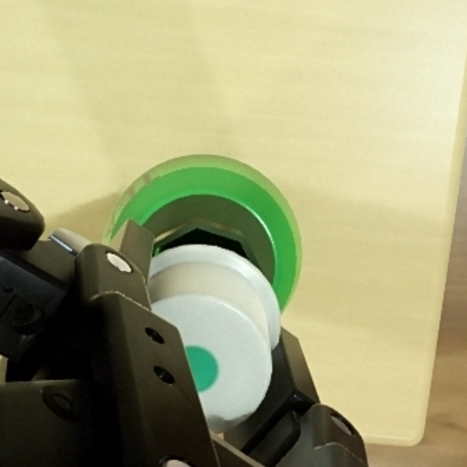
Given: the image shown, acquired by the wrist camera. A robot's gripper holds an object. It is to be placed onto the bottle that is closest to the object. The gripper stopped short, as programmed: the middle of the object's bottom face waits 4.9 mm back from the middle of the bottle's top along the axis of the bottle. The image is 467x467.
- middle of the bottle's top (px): [201, 287]
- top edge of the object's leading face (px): [197, 242]
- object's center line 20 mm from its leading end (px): [192, 361]
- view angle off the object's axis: 22.2°
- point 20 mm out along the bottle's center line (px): [201, 301]
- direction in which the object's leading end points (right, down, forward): [0.04, -0.34, 0.94]
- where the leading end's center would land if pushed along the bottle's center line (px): [198, 318]
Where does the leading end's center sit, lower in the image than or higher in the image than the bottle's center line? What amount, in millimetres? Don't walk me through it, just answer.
lower, 7.2 mm
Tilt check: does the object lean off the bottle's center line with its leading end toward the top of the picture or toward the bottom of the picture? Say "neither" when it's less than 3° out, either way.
up
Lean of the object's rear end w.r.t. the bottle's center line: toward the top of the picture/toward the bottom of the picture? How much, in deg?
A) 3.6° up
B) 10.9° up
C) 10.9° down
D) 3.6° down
C
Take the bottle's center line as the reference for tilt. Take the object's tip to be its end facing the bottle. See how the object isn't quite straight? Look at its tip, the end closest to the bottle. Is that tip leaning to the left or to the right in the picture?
Right
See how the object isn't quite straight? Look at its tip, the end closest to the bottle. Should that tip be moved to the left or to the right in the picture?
Left
